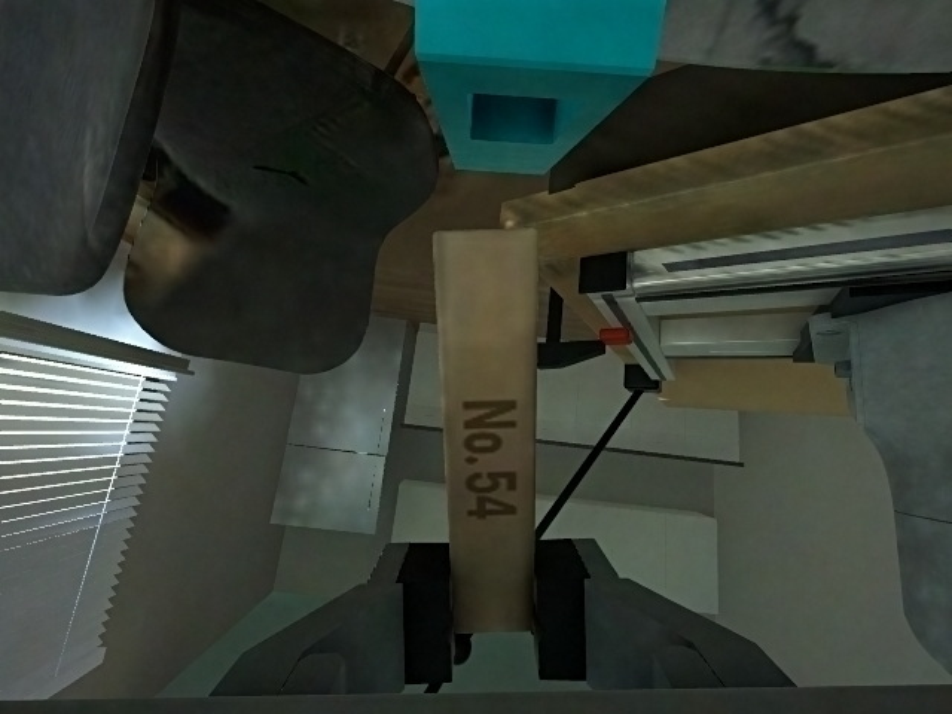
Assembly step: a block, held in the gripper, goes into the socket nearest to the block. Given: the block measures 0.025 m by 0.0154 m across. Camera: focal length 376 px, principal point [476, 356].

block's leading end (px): [483, 234]
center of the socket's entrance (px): [517, 124]
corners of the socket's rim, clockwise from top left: [466, 92], [587, 101], [551, 144], [470, 139]
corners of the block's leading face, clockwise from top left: [431, 230], [540, 227], [518, 236], [444, 239]
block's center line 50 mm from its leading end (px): [488, 487]
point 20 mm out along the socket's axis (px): [507, 247]
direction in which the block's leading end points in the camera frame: [-0.03, -0.97, -0.25]
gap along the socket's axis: 18.0 mm
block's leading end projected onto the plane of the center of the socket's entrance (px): [490, 115]
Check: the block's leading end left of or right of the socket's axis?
left
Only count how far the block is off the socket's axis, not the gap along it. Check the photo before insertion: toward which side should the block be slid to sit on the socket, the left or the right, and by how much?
The right, 4.5 mm
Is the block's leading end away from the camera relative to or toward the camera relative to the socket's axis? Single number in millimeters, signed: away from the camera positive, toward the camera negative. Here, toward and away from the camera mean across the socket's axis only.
-4.1
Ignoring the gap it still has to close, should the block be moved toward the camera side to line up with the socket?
No
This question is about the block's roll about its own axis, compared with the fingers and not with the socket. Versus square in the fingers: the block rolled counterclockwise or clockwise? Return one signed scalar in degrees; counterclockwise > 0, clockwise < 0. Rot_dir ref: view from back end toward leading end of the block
-1
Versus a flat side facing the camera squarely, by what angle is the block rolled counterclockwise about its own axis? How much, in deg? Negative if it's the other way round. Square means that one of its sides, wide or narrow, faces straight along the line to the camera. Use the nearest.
-2
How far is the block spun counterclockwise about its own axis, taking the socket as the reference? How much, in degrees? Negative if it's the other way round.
-1
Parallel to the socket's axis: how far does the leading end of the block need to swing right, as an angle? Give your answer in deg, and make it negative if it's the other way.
5
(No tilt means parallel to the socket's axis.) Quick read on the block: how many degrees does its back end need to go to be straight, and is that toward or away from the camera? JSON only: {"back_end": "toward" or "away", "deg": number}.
{"back_end": "away", "deg": 3}
